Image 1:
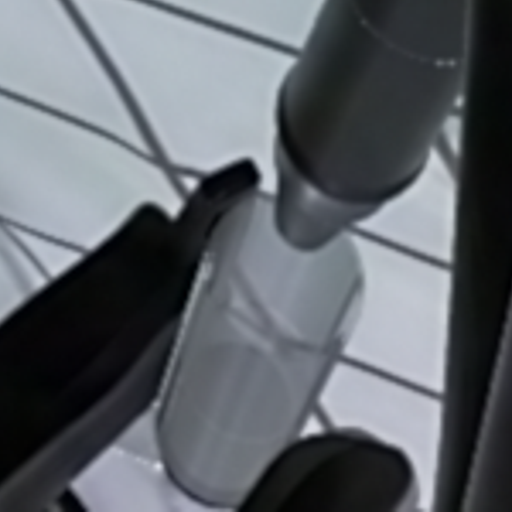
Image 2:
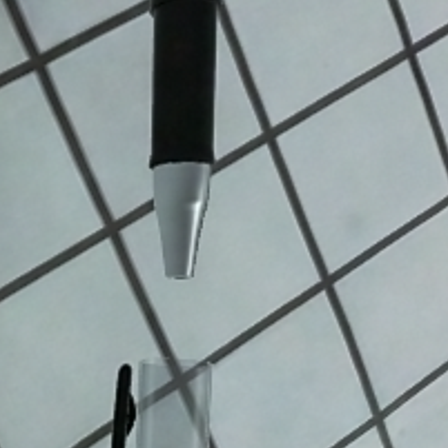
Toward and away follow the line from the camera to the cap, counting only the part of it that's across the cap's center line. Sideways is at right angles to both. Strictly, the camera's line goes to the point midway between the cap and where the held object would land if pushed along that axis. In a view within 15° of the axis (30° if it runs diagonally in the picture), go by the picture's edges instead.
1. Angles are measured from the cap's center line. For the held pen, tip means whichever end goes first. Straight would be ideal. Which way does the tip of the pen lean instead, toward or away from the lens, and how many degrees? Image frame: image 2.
Toward the lens, 4°
